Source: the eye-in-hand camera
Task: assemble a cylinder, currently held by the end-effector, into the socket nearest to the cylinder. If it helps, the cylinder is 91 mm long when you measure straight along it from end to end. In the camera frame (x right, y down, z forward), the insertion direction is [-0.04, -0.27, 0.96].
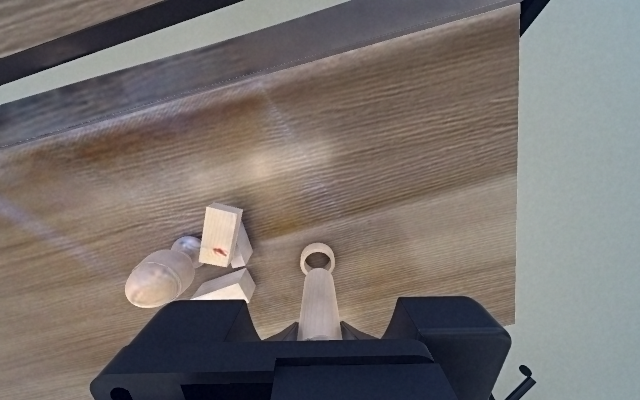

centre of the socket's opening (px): (317, 264)
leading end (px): (319, 281)
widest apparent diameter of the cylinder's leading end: 29 px
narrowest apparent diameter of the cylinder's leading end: 27 px
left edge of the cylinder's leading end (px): (304, 282)
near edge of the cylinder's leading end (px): (318, 268)
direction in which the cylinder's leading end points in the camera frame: [-0.01, -0.10, 1.00]
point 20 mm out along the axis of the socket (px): (318, 274)
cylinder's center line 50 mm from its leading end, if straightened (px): (321, 323)
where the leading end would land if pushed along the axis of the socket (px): (318, 264)

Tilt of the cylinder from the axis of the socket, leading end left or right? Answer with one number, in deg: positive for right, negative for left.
+1

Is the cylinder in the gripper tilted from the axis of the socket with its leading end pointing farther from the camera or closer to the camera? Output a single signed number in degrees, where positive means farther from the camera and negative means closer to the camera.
+10

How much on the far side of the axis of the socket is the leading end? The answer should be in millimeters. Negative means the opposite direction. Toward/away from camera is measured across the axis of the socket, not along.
0.0
